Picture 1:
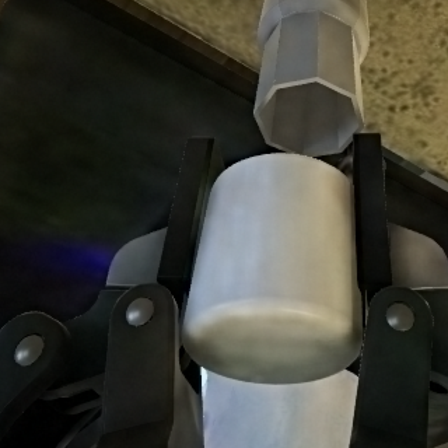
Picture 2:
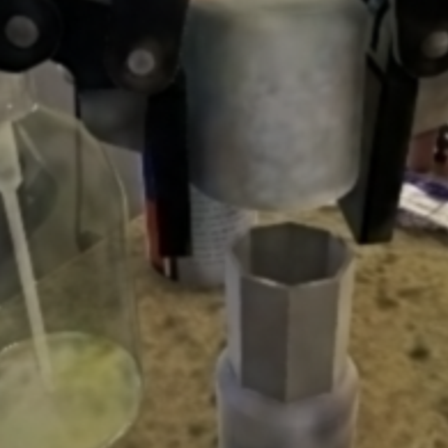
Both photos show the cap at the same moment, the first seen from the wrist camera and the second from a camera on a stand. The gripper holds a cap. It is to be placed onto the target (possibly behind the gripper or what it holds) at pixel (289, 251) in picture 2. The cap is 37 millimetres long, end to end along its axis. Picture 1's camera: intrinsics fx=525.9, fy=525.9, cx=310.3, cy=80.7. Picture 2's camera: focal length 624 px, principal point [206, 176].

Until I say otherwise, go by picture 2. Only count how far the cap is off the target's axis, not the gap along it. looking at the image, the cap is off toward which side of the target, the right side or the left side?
the left side
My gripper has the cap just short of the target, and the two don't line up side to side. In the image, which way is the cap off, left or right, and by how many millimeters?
Left, 4.5 mm
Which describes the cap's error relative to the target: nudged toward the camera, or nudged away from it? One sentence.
It's nudged toward the camera.
